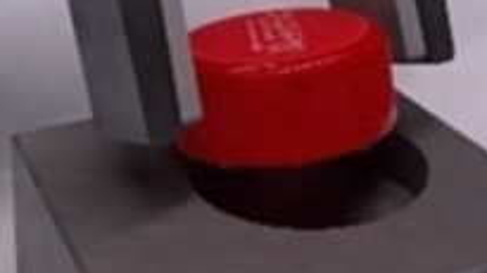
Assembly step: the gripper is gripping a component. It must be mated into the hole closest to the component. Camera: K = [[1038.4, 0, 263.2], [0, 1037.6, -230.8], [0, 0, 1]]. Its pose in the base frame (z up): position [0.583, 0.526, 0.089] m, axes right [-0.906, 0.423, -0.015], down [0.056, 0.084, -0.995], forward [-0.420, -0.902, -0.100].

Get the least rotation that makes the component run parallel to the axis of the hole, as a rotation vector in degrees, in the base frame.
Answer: [-6, -2, 0]
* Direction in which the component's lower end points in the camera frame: [0.10, 0.99, 0.02]
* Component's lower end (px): (285, 125)
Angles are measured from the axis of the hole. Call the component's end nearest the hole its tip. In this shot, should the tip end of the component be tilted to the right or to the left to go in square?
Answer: It should be tilted to the left.
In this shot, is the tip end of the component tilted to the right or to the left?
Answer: It's tilted to the right.
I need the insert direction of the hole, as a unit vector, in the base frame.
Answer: [0.00, 0.00, -1.00]
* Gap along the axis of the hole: 3.9 mm
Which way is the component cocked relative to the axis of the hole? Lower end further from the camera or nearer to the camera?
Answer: Nearer
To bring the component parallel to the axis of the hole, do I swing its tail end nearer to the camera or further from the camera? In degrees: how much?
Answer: Nearer, 5 degrees
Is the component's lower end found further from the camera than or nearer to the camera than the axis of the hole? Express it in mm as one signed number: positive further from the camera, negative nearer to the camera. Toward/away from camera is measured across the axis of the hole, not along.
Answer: 3.3
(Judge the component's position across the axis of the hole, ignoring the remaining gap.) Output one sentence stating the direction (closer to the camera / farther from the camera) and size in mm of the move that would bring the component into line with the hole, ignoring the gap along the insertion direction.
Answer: Move it 3.3 mm closer to the camera.
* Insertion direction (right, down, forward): [0.02, 0.99, 0.10]
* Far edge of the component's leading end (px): (286, 89)
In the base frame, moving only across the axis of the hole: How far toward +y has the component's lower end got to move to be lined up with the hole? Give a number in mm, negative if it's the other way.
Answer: 4.2
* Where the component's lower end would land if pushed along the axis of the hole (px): (285, 153)
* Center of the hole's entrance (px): (307, 164)
